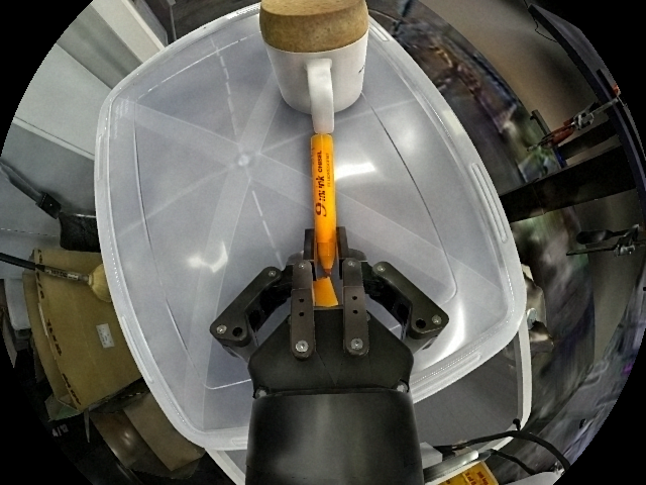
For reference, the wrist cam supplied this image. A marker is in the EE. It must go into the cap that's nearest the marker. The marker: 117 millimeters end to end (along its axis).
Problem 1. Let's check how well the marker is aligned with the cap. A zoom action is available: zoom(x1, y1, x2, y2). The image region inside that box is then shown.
zoom(260, 200, 370, 310)
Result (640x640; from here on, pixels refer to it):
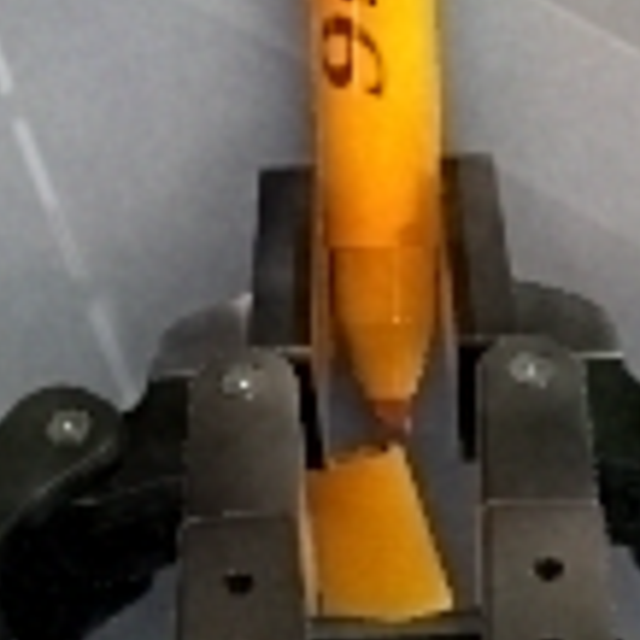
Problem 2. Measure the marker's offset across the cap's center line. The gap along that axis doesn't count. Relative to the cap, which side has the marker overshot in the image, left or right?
Right
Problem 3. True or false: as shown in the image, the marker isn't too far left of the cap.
True
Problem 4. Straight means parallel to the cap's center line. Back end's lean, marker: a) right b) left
a
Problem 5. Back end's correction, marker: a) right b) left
b
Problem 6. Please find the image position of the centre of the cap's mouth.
(346, 459)
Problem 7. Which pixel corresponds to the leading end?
(395, 430)
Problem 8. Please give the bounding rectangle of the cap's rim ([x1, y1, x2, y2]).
[301, 445, 392, 472]
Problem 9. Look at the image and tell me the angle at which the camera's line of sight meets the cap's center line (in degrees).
84.4 degrees
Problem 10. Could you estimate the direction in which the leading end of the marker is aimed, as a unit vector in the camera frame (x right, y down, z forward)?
[0.04, 1.00, 0.02]
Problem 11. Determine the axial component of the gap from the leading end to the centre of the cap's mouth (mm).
2.4 mm
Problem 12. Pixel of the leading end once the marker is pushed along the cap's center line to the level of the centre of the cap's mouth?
(399, 446)
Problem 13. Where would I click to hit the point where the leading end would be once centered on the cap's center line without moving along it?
(342, 443)
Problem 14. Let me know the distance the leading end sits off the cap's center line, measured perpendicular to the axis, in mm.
8.3 mm
